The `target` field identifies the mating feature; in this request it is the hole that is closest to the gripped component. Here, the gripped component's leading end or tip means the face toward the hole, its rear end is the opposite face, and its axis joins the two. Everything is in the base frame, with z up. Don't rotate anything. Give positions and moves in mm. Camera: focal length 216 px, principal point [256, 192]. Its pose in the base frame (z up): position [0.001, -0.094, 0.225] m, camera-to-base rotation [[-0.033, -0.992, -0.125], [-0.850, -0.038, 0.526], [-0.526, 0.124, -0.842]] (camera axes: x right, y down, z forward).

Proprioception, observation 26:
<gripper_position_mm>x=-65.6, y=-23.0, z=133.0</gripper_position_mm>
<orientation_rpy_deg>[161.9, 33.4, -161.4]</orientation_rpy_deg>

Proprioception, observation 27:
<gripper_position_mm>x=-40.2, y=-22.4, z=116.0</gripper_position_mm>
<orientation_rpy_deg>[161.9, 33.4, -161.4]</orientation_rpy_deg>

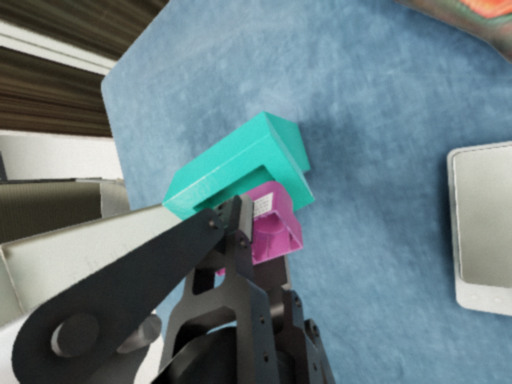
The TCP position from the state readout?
x=-40.2, y=-22.4, z=116.0
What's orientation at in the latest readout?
[161.9, 33.4, -161.4]
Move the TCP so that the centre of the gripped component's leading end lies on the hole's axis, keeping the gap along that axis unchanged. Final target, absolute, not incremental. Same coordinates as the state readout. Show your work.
Now at x=-40.2, y=-22.4, z=116.0
Move by x=1.5, y=6.7, z=5.8
x: -40.2 + 1.5 = -38.7
y: -22.4 + 6.7 = -15.7
z: 116.0 + 5.8 = 121.8
Final answer: x=-38.7, y=-15.7, z=121.8
